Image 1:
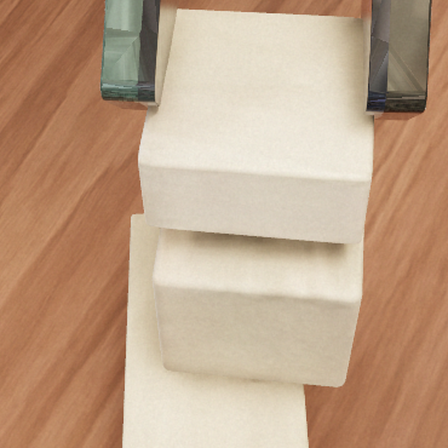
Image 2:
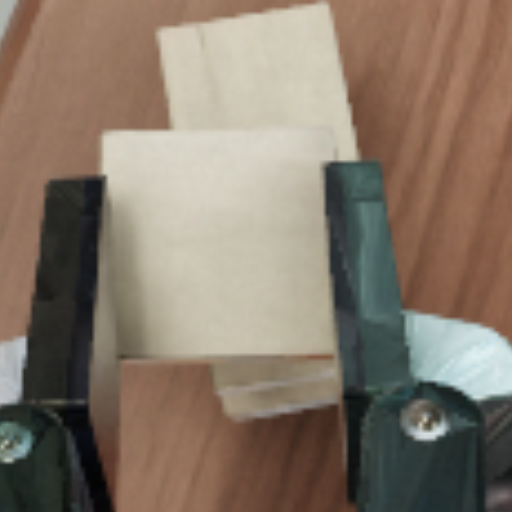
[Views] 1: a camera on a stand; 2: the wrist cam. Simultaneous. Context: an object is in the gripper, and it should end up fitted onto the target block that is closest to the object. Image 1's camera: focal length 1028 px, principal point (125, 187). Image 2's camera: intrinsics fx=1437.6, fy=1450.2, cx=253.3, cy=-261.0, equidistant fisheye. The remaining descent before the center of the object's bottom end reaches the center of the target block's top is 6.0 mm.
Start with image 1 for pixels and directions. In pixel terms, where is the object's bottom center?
(260, 155)

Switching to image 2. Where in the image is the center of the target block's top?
(221, 235)

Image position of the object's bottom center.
(225, 255)

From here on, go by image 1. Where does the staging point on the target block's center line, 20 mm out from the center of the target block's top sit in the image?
(264, 112)

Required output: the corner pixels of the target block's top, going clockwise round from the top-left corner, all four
(176, 117), (367, 127), (363, 299), (149, 281)

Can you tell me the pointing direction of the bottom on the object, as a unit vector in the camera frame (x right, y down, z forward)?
[0.09, 0.61, 0.79]

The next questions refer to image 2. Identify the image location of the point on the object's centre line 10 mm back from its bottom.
(221, 245)

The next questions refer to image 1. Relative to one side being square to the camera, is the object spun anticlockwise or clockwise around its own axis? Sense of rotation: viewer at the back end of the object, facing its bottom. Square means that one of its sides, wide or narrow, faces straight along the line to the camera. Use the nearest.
Clockwise

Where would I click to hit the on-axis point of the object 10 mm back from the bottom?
(261, 109)

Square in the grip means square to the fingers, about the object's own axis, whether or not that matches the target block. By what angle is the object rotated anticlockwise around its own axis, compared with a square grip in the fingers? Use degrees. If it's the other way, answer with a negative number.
-2

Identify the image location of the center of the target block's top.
(263, 201)

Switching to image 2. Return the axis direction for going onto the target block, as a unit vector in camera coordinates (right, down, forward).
[0.03, 0.48, 0.88]

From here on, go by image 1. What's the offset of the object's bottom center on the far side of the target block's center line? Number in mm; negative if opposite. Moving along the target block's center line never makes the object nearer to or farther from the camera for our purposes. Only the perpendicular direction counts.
3.8

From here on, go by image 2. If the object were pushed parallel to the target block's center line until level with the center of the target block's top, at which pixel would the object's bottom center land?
(228, 262)

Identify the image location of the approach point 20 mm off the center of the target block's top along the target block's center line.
(213, 210)

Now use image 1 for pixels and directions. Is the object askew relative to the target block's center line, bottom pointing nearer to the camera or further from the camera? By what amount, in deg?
Nearer, 1°

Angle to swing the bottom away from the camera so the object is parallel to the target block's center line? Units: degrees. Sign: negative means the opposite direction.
1

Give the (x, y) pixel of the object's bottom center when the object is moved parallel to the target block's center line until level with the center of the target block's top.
(260, 180)

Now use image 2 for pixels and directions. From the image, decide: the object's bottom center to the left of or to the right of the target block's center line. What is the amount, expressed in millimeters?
Right, 0.9 mm

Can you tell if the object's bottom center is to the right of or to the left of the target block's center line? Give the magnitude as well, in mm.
Right, 0.9 mm
